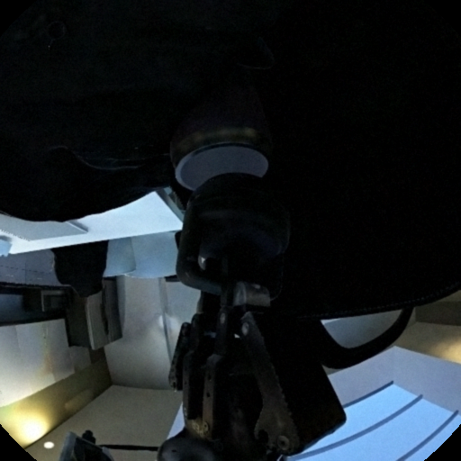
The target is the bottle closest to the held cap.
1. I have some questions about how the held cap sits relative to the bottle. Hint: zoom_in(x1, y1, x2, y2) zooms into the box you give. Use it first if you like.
zoom_in(160, 120, 320, 280)
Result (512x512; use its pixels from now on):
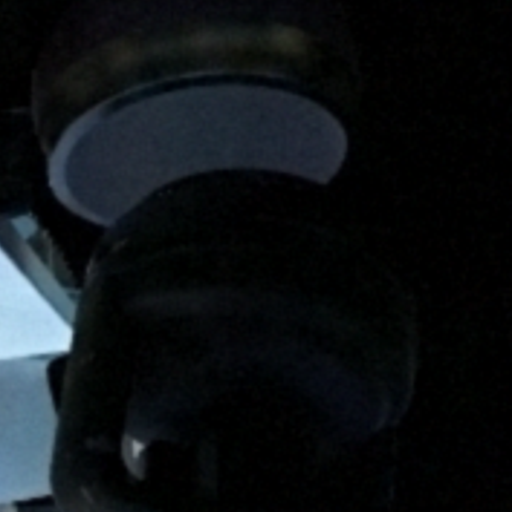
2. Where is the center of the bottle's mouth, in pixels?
(206, 169)
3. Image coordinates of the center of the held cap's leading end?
(252, 277)
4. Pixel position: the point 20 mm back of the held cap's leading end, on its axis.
(245, 344)
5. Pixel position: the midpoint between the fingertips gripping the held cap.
(219, 429)
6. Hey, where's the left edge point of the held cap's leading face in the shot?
(115, 277)
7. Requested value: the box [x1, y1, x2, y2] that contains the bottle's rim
[63, 84, 346, 229]
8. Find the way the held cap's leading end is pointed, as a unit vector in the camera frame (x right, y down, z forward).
[0.10, -0.83, 0.55]
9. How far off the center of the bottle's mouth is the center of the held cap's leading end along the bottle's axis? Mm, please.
28 mm
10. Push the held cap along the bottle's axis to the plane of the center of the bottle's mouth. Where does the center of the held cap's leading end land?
(237, 179)
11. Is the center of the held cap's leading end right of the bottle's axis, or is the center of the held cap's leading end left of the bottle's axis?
right
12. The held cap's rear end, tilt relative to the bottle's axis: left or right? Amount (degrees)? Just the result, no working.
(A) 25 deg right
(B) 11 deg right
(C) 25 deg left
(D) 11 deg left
D
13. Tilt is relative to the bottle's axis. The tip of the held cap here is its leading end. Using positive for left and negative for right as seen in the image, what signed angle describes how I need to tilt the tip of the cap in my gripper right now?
11°
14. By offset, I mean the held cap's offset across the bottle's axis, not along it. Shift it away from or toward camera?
Toward
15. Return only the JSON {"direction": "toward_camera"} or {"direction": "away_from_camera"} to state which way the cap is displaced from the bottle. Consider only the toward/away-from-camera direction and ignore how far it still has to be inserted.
{"direction": "away_from_camera"}
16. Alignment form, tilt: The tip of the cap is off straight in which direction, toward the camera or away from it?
The tip is off straight by 21° away from the camera.
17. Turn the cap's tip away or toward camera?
toward
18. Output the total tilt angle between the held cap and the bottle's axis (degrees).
24
